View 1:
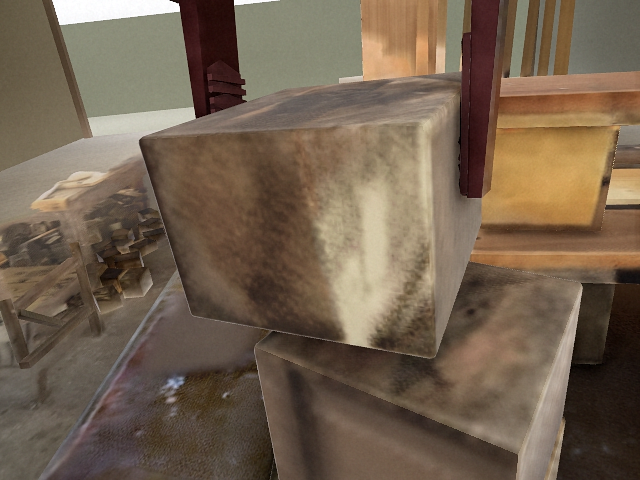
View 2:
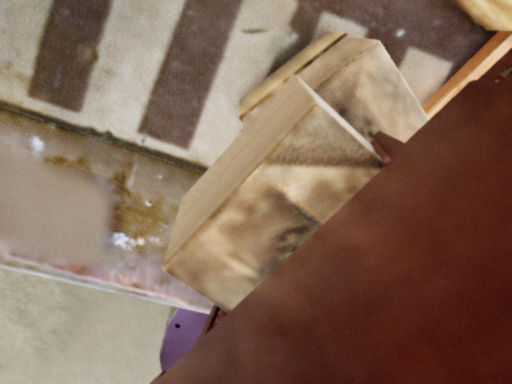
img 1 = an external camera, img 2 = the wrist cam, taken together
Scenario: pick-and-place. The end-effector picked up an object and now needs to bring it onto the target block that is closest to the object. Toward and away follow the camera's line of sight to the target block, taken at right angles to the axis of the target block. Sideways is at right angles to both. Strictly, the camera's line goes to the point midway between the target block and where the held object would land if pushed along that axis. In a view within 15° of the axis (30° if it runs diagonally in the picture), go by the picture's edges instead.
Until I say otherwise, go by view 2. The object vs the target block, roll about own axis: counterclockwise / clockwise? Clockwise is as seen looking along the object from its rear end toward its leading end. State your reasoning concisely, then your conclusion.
Across its leading end, its midline runs from (246, 247) to (360, 134)
Matched to the target block, that would run from (236, 239) to (369, 145)
So it's rolled about 11° counterclockwise
Answer: Counterclockwise
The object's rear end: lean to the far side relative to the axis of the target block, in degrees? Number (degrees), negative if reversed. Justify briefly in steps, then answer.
If it were straight, the object would be seen about 24° from end-on
It's seen about 26° from end-on
Its rear end leans 26 - 24 = 2° to the far side, so its leading end points to the near side
Answer: 2
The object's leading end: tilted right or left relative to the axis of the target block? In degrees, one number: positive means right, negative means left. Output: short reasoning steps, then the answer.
Leading end at (300, 194)
30 mm back along its center line: (309, 222)
If it were straight, that would be at (309, 219)
The difference has a component of 1.6 px left
At about 2.22 px/mm, that's 1.6 / 2.22 = 0.7 mm
Its rear end leans asin(0.7 / 30) = 1° that way, so its leading end points right
Answer: 1
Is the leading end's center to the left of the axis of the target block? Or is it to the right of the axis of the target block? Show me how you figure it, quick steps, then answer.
Leading end at (300, 194), target block at (356, 159)
Gap along the axis ≈ 6.9 mm
Pushed straight on, it lands at (298, 189)
Its miss has a component of 64.9 px left
Scale that way ≈ 1.93 px/mm
Offset = 64.9 / 1.93 = 33.6 mm
Answer: Left
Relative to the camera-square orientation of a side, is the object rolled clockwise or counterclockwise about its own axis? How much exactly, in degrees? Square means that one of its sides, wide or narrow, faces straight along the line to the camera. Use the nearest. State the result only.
30 deg counterclockwise
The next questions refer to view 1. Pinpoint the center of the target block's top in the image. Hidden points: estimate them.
(425, 311)
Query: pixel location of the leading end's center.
(350, 267)
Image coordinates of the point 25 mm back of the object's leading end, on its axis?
(342, 206)
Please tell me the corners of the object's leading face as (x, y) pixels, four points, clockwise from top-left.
(189, 318), (305, 217), (481, 225), (435, 362)
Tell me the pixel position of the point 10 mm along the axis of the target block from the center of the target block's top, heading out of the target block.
(425, 285)
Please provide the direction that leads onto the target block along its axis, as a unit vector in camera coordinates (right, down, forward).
[0.10, 0.91, 0.40]
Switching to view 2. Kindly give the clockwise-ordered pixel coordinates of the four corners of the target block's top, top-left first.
(242, 144), (379, 38), (464, 173), (337, 259)
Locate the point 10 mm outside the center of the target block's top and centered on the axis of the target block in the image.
(361, 165)
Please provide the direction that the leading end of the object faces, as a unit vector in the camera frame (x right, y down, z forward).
[-0.04, -0.41, 0.91]
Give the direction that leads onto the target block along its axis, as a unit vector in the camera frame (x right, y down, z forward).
[-0.04, -0.37, 0.93]
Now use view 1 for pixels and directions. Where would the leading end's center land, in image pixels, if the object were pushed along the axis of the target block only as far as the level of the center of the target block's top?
(351, 283)
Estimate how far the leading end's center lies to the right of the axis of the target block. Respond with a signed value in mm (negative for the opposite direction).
-26.1
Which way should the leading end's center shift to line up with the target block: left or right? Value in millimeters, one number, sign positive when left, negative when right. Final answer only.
-26.1
